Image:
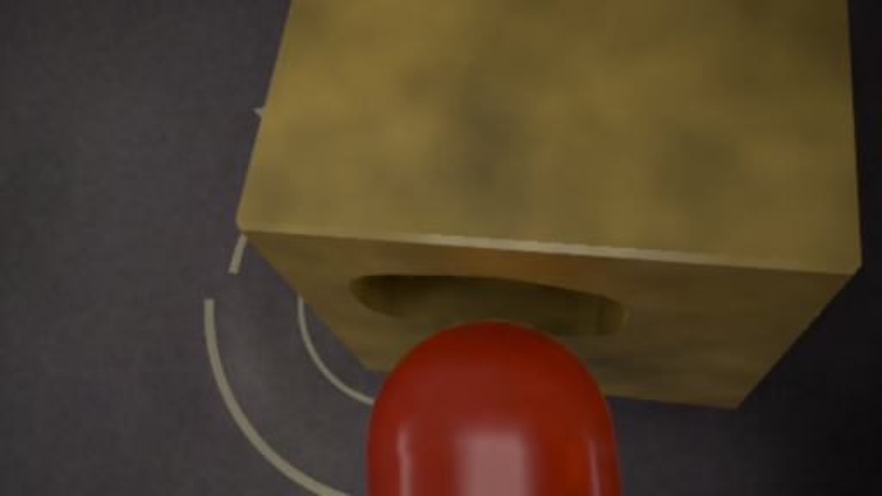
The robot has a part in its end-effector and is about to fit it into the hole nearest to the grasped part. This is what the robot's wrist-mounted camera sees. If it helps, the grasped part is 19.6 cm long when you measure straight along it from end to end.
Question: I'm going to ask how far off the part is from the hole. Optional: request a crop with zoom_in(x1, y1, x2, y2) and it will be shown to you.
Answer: zoom_in(240, 26, 710, 496)
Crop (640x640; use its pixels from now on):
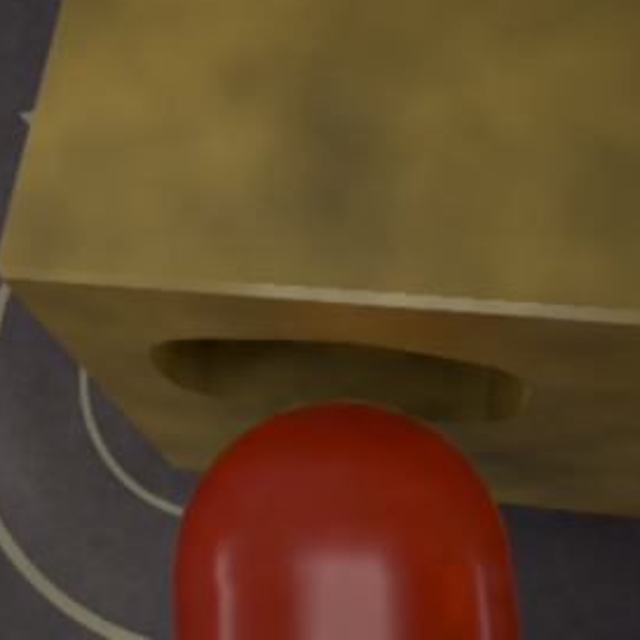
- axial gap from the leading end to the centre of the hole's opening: 1.4 mm
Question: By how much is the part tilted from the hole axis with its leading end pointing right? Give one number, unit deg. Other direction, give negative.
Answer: -12
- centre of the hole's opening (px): (335, 381)
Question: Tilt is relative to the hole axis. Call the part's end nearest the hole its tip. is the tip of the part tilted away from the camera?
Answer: no
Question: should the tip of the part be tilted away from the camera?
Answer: yes
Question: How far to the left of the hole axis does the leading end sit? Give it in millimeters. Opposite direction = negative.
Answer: +0.3
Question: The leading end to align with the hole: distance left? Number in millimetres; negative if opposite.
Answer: -0.3
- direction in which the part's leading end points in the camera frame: [-0.06, -0.94, 0.35]
